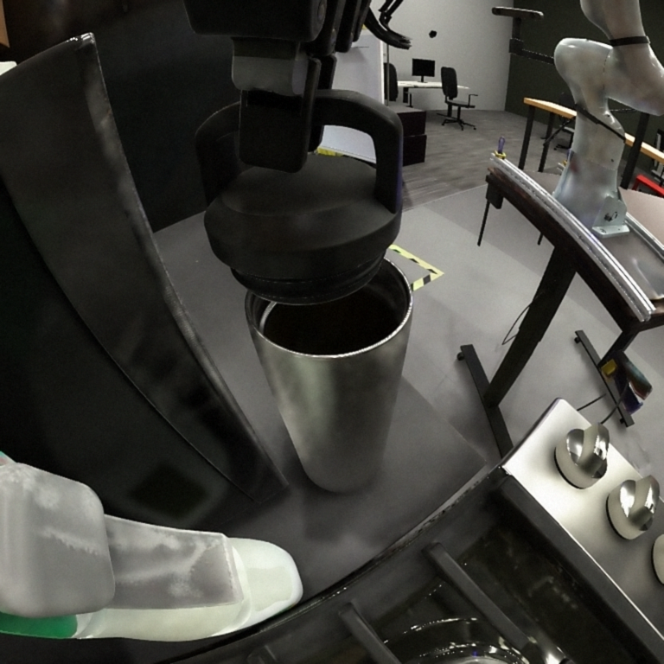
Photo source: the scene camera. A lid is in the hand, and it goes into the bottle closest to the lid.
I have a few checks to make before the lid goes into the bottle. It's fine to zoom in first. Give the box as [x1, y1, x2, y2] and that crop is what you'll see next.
[120, 50, 530, 460]
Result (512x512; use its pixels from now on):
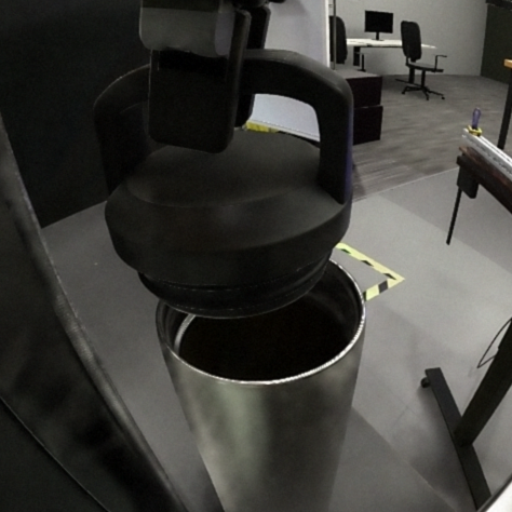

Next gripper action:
Shift the lid 0.0072 m right and 0.0090 m toward the camera. Then slide it straight in.

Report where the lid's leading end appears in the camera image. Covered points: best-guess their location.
(234, 258)

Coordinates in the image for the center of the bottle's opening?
(260, 300)

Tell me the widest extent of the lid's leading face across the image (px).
179 px

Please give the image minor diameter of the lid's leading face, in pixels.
105 px

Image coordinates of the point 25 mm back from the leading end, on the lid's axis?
(227, 194)

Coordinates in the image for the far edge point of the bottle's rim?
(252, 245)

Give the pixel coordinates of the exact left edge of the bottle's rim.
(160, 312)

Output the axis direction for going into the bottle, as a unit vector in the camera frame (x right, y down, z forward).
[0.05, 0.67, 0.74]

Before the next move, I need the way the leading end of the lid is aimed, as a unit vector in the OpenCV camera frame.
[0.04, 0.65, 0.76]

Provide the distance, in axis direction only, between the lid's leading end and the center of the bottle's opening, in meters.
0.0125 m

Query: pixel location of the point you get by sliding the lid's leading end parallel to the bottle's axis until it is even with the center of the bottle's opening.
(238, 286)
